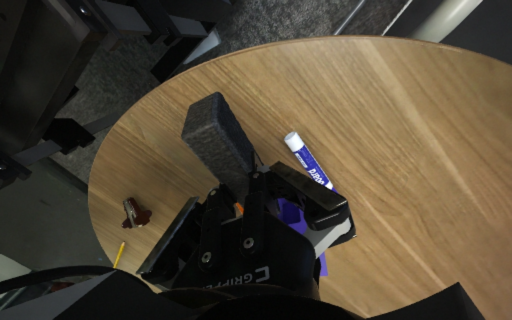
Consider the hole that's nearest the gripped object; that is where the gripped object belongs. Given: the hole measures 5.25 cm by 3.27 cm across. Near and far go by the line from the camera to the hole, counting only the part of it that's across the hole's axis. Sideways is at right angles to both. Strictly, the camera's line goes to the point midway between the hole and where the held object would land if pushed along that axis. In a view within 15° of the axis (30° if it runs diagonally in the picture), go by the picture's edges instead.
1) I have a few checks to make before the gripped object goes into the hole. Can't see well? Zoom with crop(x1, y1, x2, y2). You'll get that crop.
crop(170, 100, 350, 280)
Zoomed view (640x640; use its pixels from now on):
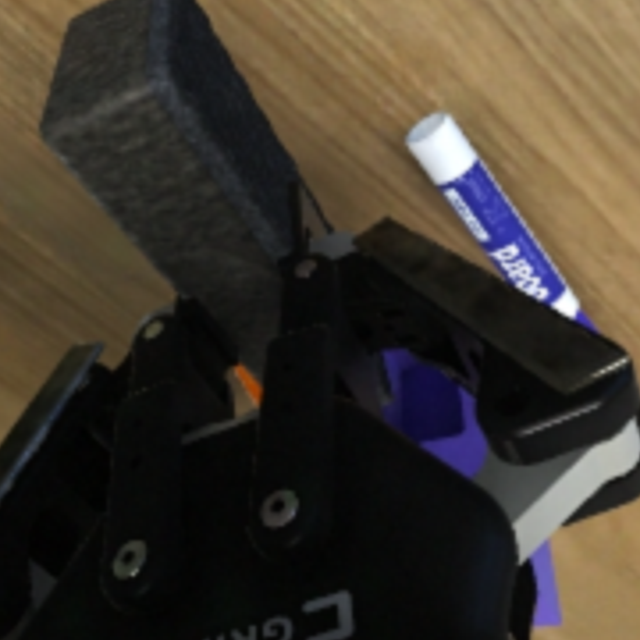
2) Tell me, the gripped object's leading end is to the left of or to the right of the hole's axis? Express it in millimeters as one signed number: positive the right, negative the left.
-16.4
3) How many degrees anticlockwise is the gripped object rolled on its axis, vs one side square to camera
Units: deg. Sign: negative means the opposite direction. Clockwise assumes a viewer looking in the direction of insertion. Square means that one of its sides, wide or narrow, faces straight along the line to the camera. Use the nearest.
-20
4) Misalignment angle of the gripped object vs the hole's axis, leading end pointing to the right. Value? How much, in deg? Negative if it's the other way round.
-1
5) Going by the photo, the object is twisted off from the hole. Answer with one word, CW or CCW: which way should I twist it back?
CW
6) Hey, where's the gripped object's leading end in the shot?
(337, 355)
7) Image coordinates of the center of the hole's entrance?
(410, 371)
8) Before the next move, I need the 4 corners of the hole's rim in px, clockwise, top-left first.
(364, 320), (448, 299), (466, 434), (368, 452)
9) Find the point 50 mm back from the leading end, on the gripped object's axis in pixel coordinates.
(268, 258)
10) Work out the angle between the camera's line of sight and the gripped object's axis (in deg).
40°
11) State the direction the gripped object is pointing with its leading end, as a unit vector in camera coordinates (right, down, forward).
[0.41, 0.66, 0.63]
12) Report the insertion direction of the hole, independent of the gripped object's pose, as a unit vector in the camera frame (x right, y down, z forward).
[0.43, 0.64, 0.64]
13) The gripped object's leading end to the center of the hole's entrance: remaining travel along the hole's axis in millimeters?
27.6 mm
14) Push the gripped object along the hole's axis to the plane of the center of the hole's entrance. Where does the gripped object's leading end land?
(369, 396)
